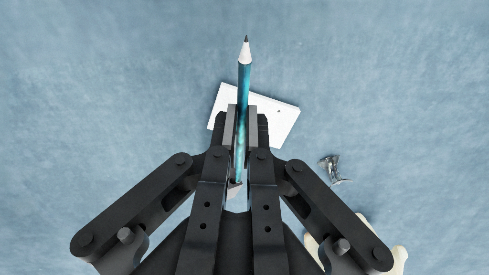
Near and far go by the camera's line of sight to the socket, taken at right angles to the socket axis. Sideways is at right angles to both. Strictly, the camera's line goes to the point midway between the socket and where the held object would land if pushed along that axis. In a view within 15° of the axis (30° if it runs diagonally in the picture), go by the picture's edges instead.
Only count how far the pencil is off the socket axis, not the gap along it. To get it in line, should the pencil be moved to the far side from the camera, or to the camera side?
To the camera side, 2 mm.

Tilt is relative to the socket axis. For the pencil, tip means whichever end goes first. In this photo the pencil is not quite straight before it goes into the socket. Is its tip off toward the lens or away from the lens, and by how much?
Away from the lens, 11°

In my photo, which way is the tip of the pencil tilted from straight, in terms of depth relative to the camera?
Away from the camera

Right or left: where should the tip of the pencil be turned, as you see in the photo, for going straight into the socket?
left

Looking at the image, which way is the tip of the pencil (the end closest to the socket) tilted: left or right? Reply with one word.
right

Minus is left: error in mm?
4 mm
